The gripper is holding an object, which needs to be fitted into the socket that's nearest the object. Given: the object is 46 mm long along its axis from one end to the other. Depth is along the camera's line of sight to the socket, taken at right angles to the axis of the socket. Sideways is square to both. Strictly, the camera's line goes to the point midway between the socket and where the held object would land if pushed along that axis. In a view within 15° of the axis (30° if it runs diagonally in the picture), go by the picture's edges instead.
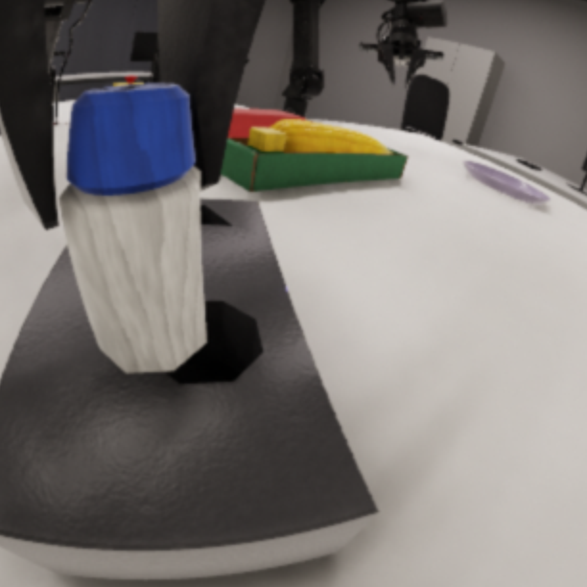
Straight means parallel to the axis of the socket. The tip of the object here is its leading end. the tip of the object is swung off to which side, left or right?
right

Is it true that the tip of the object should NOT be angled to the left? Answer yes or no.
no

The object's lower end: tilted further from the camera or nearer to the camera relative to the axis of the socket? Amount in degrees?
0°

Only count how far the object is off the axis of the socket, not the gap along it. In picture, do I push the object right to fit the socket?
Yes

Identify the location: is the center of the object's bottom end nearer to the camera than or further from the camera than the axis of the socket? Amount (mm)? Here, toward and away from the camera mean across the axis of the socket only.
Nearer, 6.9 mm

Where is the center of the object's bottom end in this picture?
(154, 334)

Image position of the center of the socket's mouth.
(203, 337)

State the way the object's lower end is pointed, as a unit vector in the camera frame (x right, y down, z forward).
[-0.20, 0.82, 0.53]

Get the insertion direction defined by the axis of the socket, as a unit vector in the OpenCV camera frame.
[-0.25, 0.83, 0.50]

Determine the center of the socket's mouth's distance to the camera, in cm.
8.3 cm

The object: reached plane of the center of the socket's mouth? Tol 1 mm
No

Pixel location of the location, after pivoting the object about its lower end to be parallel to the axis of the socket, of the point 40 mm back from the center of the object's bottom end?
(144, 127)

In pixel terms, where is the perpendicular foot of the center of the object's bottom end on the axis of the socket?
(202, 309)

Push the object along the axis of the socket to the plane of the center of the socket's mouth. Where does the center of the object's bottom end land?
(159, 363)
